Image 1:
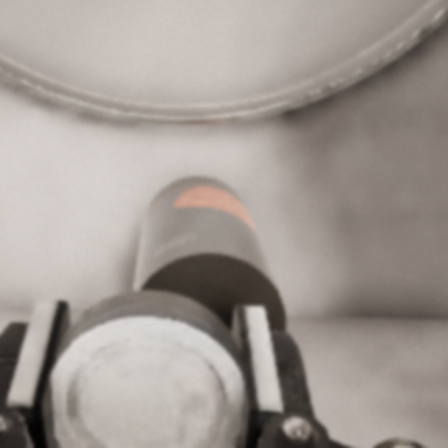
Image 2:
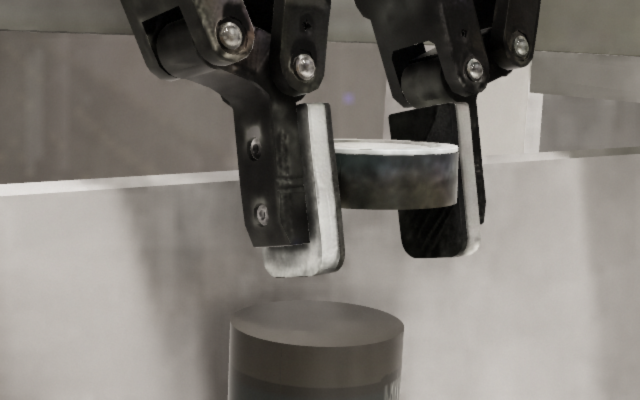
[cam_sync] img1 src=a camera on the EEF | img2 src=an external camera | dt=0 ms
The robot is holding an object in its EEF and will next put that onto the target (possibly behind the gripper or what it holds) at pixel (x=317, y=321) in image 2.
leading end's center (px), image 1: (150, 376)
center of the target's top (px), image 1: (207, 329)
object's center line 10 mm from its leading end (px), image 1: (148, 401)
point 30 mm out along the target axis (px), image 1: (213, 386)
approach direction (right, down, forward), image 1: [-0.06, -0.44, 0.90]
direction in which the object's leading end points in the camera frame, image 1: [-0.05, -0.48, 0.87]
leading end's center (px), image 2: (370, 199)
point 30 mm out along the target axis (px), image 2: (323, 193)
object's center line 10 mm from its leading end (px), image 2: (371, 156)
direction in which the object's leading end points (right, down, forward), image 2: [-0.02, 0.99, 0.11]
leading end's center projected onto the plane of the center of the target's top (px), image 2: (364, 314)
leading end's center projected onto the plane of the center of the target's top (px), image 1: (153, 324)

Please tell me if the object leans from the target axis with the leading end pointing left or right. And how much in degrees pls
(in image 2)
right, 1 degree

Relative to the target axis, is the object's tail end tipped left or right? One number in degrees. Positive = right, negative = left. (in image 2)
-1

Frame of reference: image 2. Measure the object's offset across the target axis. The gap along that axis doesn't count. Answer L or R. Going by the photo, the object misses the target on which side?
R

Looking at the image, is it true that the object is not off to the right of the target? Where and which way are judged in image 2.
No

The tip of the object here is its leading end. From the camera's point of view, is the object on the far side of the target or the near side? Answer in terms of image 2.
The far side

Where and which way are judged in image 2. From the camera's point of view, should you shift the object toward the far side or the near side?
The near side

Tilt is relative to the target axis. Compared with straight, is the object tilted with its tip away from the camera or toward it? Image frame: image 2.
It's tilted with its tip toward the camera.

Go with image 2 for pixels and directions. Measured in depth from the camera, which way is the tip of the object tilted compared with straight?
Toward the camera

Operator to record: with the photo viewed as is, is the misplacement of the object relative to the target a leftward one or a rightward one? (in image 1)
Leftward

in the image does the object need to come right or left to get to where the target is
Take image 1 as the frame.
right

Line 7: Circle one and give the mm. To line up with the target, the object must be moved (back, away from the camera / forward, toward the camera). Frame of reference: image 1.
Back, away from the camera, 1.7 mm
